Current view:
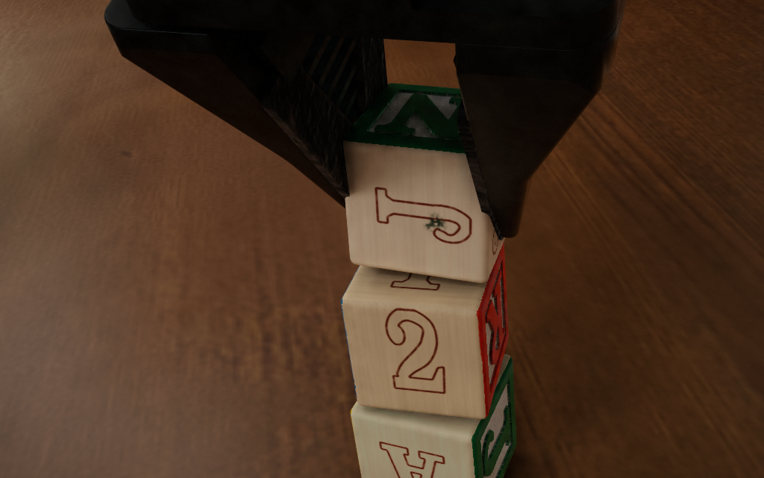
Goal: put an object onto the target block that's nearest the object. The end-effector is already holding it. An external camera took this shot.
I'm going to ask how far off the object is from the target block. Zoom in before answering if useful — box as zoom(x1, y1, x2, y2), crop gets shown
zoom(250, 50, 560, 360)
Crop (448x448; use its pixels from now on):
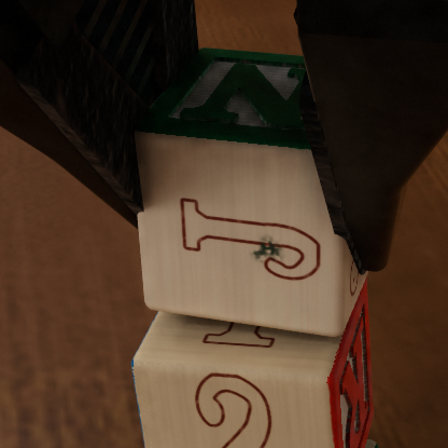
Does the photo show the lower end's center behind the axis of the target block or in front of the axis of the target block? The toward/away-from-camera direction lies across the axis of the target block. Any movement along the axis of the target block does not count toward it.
behind
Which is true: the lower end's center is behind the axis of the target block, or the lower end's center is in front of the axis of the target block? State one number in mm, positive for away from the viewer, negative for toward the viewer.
+6
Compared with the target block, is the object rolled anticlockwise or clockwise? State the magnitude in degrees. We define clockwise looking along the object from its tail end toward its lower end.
clockwise, 3°
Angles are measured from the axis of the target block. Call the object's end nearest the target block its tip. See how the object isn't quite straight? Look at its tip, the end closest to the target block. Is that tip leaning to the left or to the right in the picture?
Left
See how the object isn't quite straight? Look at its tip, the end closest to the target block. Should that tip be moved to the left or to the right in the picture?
Right
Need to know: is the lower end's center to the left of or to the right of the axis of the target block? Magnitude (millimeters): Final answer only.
right, 3 mm
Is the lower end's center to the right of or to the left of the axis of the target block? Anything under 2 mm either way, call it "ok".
right
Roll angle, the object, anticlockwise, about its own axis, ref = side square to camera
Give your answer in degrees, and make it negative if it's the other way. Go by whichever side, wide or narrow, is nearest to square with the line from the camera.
-17
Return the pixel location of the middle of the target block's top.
(251, 310)
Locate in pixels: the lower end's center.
(268, 273)
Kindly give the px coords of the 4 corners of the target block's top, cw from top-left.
(183, 254), (367, 262), (332, 376), (126, 361)
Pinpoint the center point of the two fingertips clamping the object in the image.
(276, 225)
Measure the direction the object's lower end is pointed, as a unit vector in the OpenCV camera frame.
[0.05, 0.85, 0.53]
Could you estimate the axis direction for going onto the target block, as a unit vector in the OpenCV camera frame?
[0.11, 0.85, 0.52]
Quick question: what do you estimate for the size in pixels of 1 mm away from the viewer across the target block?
3.6
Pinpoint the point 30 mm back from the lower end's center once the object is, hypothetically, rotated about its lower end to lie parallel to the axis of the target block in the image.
(251, 93)
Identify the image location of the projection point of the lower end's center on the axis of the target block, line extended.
(250, 295)
